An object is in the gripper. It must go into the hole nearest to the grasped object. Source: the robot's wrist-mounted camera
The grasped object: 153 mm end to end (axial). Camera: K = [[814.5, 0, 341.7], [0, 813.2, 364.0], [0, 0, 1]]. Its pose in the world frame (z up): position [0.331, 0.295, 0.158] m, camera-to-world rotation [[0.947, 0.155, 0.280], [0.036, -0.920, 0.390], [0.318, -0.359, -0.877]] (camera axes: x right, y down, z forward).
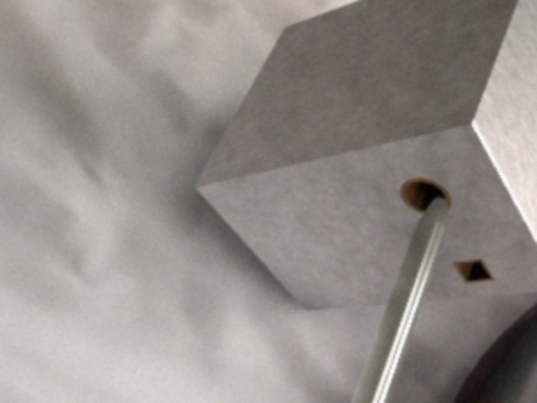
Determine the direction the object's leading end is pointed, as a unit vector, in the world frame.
[0.30, 0.95, -0.01]

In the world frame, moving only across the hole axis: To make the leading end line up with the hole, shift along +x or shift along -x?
-x

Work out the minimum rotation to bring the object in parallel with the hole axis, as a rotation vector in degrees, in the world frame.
[0, 0, -1]

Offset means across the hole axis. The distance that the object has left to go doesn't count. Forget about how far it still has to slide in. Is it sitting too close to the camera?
Yes

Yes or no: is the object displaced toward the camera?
Yes

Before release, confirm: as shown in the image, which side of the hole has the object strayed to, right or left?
Right

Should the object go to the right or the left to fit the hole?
It should go to the left.

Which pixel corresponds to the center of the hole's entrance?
[425, 196]

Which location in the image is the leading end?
[440, 202]

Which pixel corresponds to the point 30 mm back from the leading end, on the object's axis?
[387, 353]

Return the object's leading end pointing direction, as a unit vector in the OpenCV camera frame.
[0.31, -0.83, 0.46]

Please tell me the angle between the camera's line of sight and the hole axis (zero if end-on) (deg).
50°

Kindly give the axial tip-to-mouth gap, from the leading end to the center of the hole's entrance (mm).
2 mm

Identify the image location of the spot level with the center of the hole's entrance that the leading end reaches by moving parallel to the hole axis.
[444, 191]

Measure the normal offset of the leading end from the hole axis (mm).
4 mm
